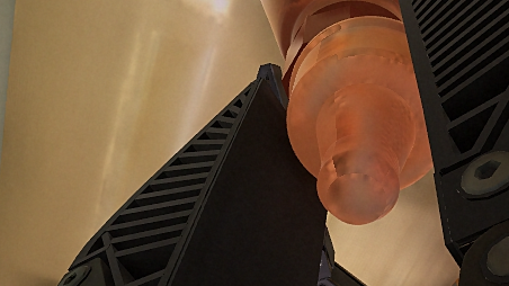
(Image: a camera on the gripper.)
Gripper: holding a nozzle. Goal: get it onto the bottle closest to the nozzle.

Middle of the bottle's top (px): [342, 87]
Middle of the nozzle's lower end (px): [370, 93]
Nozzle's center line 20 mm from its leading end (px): [366, 135]
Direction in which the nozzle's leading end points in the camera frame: [0.11, -0.37, 0.92]
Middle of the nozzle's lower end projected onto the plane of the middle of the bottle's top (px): [370, 86]

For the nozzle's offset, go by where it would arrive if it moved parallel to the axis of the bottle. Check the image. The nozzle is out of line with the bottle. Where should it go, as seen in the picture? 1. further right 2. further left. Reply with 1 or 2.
2

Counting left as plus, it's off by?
-6 mm

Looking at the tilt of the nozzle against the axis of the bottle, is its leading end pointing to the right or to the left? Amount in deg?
Right, 4°

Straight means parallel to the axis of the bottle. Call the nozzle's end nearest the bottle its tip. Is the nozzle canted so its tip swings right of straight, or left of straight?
Right

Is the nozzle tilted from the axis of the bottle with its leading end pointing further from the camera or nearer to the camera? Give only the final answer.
Further
